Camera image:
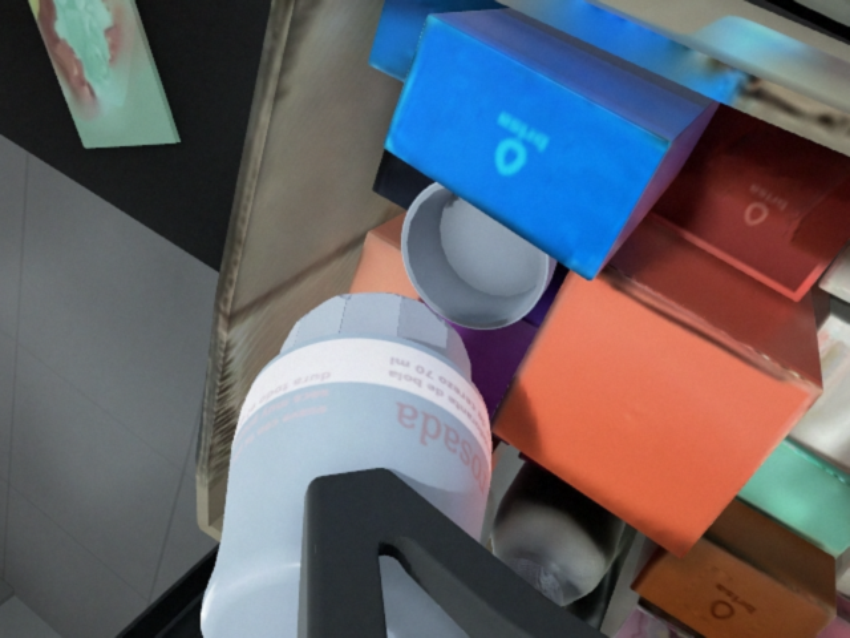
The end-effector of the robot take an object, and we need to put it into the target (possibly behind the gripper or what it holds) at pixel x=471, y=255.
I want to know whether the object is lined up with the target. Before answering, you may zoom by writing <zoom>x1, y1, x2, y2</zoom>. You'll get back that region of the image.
<zoom>220, 10, 700, 490</zoom>
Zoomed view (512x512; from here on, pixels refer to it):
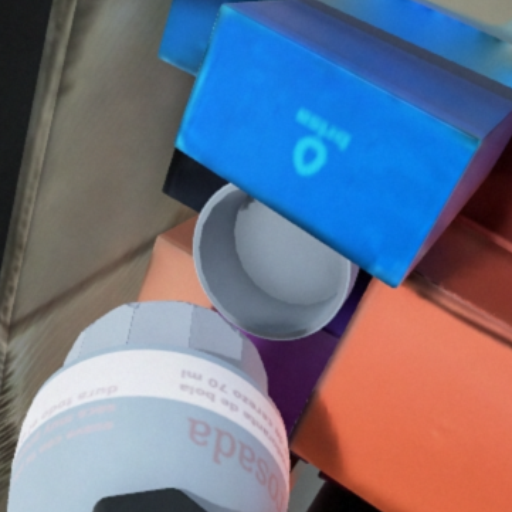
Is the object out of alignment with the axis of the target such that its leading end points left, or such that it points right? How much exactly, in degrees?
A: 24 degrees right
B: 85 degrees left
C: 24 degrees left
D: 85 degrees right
C
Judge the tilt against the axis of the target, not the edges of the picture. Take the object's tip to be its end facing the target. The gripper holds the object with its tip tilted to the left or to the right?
The tip is tilted to the left.
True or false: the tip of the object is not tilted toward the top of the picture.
False
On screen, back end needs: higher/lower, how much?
Higher, 11°
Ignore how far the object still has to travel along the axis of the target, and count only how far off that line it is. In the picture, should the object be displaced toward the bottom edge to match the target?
No
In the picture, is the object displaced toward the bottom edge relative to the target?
Yes
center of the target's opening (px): (267,261)
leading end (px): (166,380)
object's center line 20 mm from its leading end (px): (157,441)
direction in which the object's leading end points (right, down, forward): [0.04, -0.59, 0.81]
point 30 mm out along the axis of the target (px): (224,293)
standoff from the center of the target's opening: 74 mm
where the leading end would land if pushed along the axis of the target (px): (287,278)
